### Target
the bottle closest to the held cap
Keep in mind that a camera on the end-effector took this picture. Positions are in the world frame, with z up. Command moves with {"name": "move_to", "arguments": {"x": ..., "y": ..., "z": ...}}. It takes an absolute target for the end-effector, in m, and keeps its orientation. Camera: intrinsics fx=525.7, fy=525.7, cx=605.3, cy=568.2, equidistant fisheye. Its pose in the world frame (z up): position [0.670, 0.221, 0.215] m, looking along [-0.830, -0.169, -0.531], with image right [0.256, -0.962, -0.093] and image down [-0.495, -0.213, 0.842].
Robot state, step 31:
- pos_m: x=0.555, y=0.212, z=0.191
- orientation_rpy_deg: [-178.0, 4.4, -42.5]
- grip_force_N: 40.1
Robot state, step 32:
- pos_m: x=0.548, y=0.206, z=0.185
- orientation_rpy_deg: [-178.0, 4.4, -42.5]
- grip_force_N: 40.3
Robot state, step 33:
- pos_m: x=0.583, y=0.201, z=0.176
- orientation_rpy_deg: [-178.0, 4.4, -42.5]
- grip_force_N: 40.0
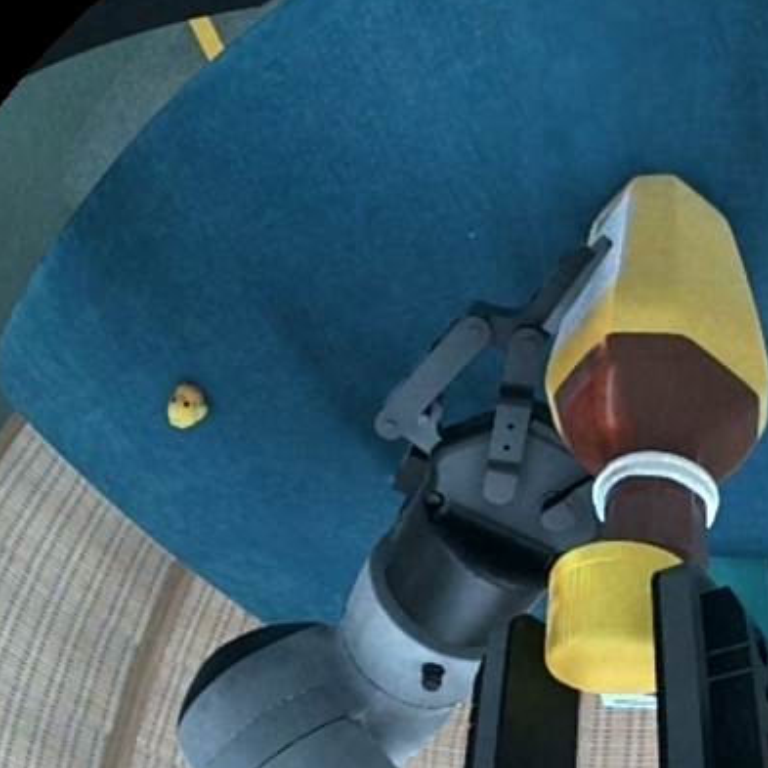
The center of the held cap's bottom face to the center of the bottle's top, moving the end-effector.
{"name": "move_to", "arguments": {"x": 0.579, "y": 0.194, "z": 0.169}}
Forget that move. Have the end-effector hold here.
{"name": "move_to", "arguments": {"x": 0.583, "y": 0.201, "z": 0.176}}
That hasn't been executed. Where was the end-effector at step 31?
x=0.555, y=0.212, z=0.191
